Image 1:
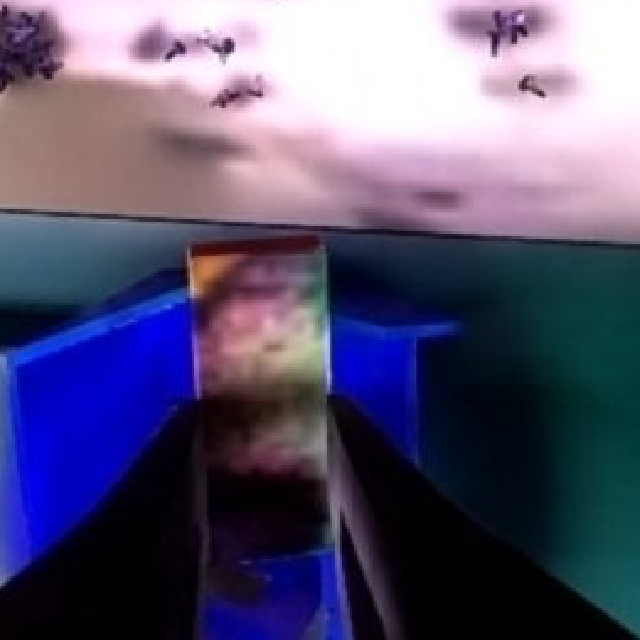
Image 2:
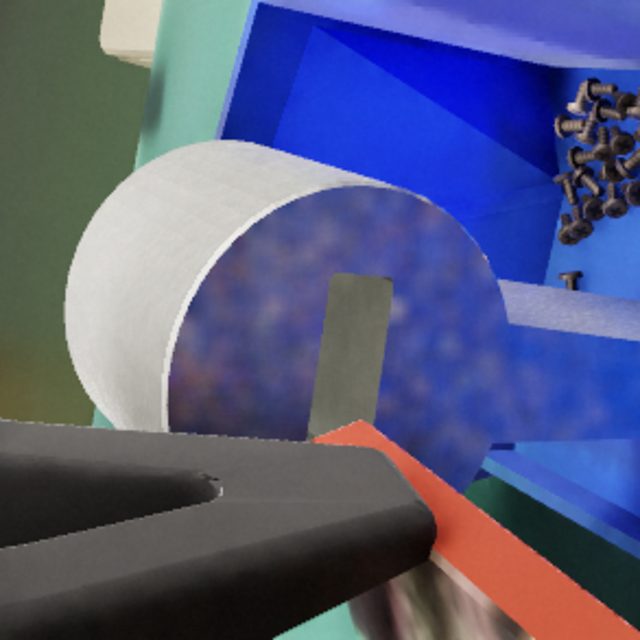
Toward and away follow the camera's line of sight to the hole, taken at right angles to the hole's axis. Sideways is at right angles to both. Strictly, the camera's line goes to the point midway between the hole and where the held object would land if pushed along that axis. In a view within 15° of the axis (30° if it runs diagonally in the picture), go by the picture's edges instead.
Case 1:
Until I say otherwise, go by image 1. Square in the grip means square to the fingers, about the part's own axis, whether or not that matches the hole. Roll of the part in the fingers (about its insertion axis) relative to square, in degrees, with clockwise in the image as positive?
-6°
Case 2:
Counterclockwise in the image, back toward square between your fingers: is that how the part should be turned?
No
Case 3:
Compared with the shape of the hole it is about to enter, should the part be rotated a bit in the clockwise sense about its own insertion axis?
Yes
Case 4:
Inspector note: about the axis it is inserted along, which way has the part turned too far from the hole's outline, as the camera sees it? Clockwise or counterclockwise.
counterclockwise
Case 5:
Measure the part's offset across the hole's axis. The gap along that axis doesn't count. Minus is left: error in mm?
10.1 mm
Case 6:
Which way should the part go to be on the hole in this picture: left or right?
left
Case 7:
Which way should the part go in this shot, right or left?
It should go left.
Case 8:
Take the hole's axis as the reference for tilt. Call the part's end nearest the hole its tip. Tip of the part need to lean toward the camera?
Yes
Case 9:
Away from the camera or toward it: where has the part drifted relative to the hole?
Toward it
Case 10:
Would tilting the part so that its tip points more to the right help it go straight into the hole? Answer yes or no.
no
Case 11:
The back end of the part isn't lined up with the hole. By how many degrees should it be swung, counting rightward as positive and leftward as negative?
+2°
